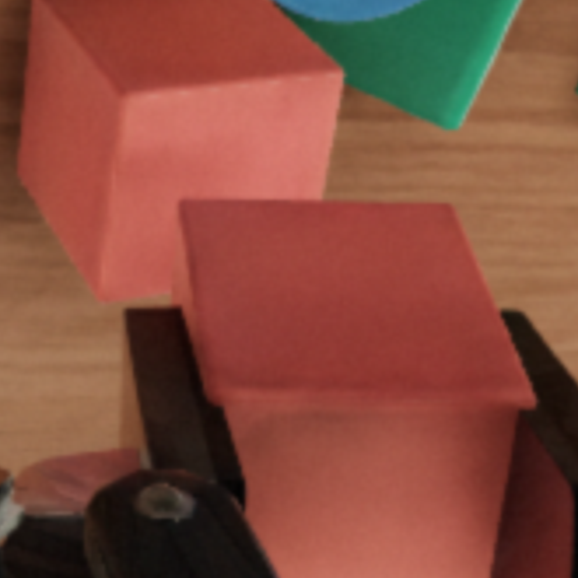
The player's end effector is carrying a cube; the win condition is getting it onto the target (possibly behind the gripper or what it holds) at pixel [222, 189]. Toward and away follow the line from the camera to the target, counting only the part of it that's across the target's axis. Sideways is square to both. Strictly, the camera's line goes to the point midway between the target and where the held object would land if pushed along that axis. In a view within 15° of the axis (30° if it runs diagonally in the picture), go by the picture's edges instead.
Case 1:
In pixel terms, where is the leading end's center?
(302, 311)

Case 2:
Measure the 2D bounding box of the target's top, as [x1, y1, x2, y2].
[97, 68, 349, 309]

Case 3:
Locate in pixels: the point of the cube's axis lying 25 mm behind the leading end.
(345, 484)

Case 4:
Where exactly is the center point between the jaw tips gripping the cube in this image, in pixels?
(315, 395)

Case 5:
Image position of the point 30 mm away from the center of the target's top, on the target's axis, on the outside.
(350, 346)

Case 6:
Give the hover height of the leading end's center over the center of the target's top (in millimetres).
23.2 mm

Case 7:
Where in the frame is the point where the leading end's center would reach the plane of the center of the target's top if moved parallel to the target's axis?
(208, 193)

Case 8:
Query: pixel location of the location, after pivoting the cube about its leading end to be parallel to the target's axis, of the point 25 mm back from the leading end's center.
(431, 473)

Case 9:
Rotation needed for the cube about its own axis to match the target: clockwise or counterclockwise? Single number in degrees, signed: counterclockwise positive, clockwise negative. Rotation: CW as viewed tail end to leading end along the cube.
-3

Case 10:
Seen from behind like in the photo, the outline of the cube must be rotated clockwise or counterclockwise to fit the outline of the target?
clockwise

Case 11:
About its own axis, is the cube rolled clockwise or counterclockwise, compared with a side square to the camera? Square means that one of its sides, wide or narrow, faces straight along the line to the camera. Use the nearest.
clockwise

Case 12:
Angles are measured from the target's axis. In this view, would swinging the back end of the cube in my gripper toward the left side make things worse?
Yes
